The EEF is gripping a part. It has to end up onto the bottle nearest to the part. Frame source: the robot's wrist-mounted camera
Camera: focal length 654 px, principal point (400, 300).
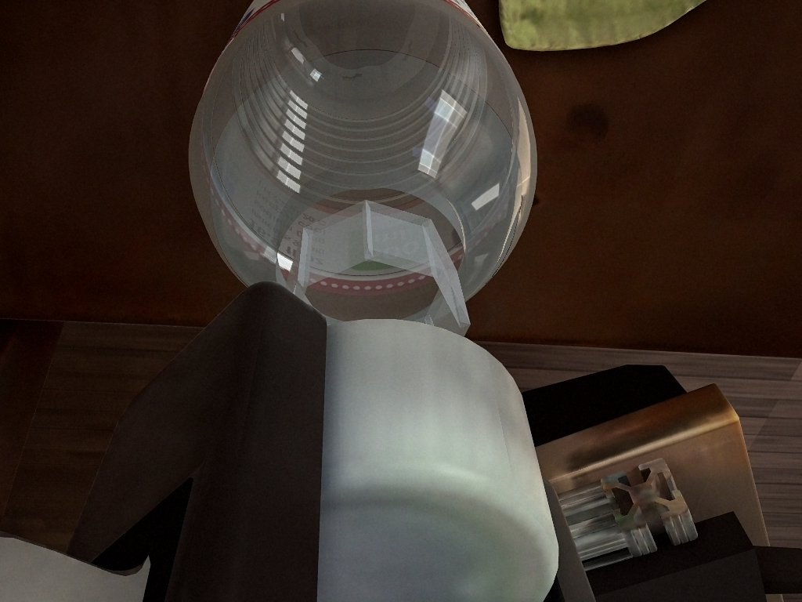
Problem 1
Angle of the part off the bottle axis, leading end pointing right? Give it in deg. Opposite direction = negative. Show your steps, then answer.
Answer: Leading end at (377, 433)
10 mm back along its center line: (379, 519)
If it were straight, that would be at (381, 517)
The difference has a component of 2.1 px left
At about 11.29 px/mm, that's 2.1 / 11.29 = 0.2 mm
Its rear end leans asin(0.2 / 10) = 1° that way, so its leading end points right
So: 1

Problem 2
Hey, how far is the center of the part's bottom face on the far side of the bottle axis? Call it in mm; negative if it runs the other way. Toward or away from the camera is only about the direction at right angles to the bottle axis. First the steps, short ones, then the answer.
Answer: Leading end at (377, 433), bottle at (373, 331)
Gap along the axis ≈ 20.3 mm
Pushed straight on, it lands at (371, 314)
Its miss has a component of 16.8 px towards the camera
Scale that way ≈ 6.26 px/mm
Offset = 16.8 / 6.26 = 2.7 mm
So: -2.7
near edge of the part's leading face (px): (371, 316)
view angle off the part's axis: 48°
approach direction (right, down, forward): [-0.07, -0.58, 0.82]
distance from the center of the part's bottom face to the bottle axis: 2.7 mm
